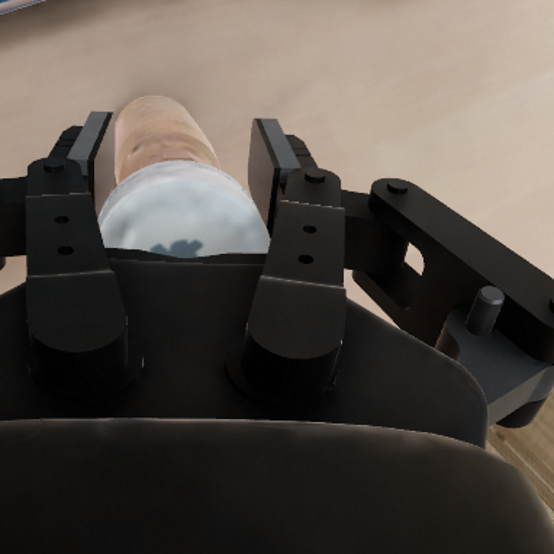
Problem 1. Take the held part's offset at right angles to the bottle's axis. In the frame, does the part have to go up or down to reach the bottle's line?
It has to go down in the frame.
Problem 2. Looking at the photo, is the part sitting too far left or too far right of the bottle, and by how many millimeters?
Too far left, 4 mm
